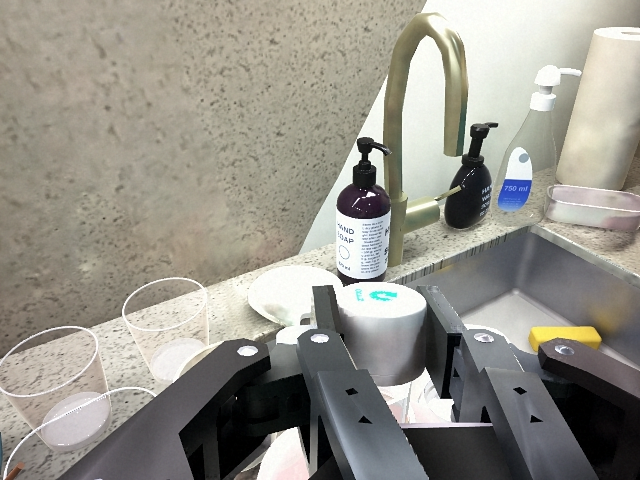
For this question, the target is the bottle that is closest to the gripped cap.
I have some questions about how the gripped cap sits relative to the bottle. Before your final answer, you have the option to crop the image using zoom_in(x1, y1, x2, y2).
zoom_in(290, 270, 460, 440)
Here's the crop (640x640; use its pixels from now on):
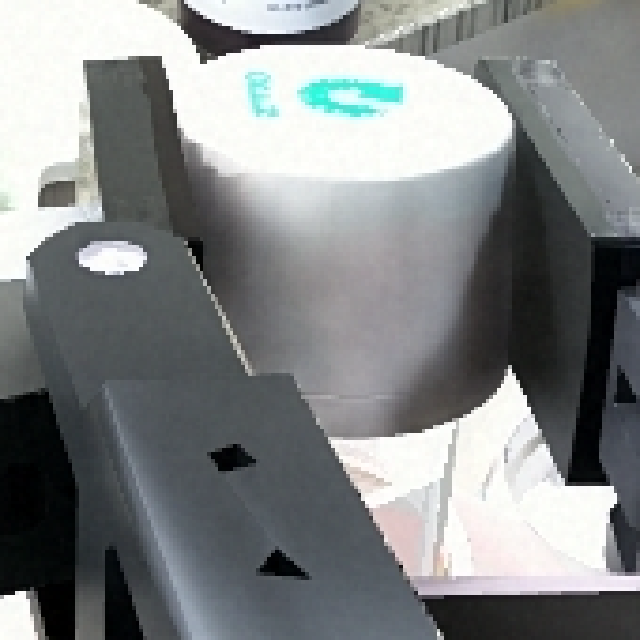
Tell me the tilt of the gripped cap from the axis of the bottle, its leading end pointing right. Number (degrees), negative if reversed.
-0.4
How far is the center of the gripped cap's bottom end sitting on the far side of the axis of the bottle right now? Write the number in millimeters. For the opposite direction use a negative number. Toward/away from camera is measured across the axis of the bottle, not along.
-0.5
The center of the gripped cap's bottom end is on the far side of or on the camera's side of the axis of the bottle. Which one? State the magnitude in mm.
Camera's side, 0.5 mm
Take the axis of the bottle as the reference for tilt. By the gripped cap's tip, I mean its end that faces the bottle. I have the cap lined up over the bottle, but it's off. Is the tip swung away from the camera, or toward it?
Toward the camera.
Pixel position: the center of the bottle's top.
(318, 400)
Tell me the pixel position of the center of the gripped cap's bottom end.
(325, 340)
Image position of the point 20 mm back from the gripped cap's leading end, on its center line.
(339, 136)
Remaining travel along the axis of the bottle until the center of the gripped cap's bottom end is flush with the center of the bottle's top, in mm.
8.5 mm
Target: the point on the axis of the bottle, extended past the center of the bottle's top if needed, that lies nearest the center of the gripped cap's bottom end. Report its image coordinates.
(321, 335)
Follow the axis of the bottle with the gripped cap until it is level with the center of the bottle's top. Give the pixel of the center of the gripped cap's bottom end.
(321, 405)
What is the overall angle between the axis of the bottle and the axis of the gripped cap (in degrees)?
17.2 degrees
